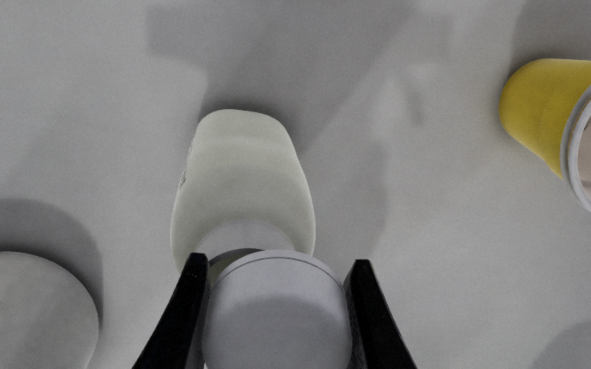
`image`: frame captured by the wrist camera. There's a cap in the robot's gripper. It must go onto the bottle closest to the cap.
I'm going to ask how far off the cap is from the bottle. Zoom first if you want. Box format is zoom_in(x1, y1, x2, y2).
zoom_in(130, 59, 440, 369)
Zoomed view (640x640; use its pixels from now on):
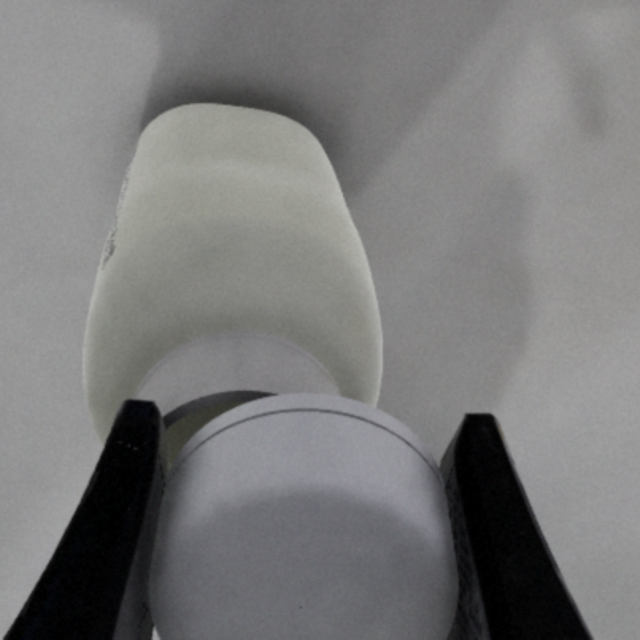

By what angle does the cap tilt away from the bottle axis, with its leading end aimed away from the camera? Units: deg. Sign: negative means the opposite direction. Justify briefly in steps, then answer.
Leading end at [304, 512]
10 mm back along its center line: [304, 563]
If it were straight, that would be at [311, 557]
The difference has a component of 6.1 px further from the camera
At about 6.52 px/mm, that's 6.1 / 6.52 = 0.9 mm
Its rear end leans asin(0.9 / 10) = 5° that way, so its leading end points nearer to the camera
Answer: -5

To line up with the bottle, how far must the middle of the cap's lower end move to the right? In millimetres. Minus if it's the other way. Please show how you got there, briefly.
Leading end at [304, 512], bottle at [240, 497]
Gap along the axis ≈ 4.5 mm
Pushed straight on, it lands at [302, 494]
Its miss has a component of 61.3 px to the right
Scale that way ≈ 7.16 px/mm
Offset = 61.3 / 7.16 = 8.6 mm
Answer: -8.6

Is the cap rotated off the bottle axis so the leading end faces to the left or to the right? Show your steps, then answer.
Leading end at [304, 512]
10 mm back along its center line: [304, 563]
If it were straight, that would be at [311, 557]
The difference has a component of 7.3 px to the left
At about 7.82 px/mm, that's 7.3 / 7.82 = 0.9 mm
Its rear end leans asin(0.9 / 10) = 5° that way, so its leading end points to the right
Answer: right

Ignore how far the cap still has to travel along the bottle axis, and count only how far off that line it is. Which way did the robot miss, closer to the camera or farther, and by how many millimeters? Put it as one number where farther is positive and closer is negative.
+0.7 mm

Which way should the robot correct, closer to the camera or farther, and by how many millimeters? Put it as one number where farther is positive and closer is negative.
-0.7 mm
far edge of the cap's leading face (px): [314, 618]
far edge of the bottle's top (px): [251, 595]
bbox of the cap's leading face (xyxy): [162, 393, 446, 619]
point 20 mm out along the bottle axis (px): [245, 588]
